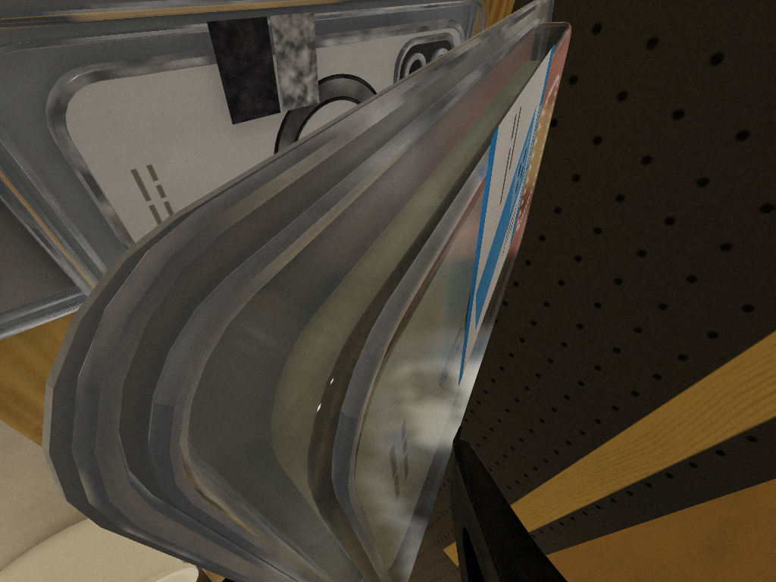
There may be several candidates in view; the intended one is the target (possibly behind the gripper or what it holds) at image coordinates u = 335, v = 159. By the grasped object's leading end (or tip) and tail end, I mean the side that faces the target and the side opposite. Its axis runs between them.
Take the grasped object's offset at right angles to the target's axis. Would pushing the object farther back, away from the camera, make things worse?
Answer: Yes
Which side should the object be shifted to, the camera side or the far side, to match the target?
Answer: The camera side, 7.0 mm.
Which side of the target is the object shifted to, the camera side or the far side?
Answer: The far side, 7.0 mm.
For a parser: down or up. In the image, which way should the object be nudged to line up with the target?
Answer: down
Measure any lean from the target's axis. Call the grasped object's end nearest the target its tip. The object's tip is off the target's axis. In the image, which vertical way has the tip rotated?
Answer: Down
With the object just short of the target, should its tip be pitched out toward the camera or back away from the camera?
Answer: Back away from the camera
